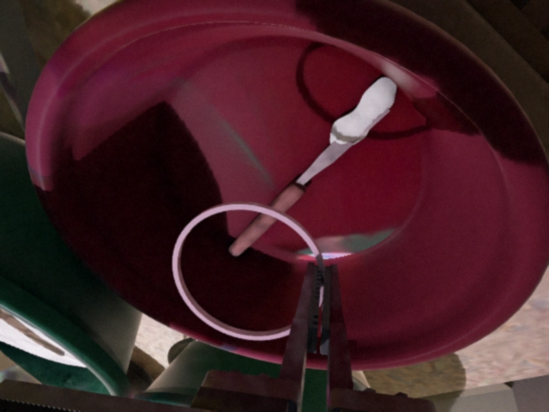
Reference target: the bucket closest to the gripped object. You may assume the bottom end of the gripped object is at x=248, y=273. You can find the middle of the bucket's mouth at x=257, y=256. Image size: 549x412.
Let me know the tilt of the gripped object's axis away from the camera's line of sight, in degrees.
35°
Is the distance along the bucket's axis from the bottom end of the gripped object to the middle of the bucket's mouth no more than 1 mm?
No
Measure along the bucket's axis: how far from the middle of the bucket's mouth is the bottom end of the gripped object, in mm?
29 mm
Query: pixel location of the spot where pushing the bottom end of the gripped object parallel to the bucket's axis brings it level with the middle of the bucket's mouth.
x=261, y=236
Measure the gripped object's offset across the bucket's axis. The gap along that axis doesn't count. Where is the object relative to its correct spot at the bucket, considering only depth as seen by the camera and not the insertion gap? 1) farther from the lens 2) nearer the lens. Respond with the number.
2
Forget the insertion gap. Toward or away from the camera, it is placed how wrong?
Too much toward the camera
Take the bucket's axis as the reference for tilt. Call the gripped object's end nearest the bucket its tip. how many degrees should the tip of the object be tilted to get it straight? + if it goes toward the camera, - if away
+22°
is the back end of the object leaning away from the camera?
no
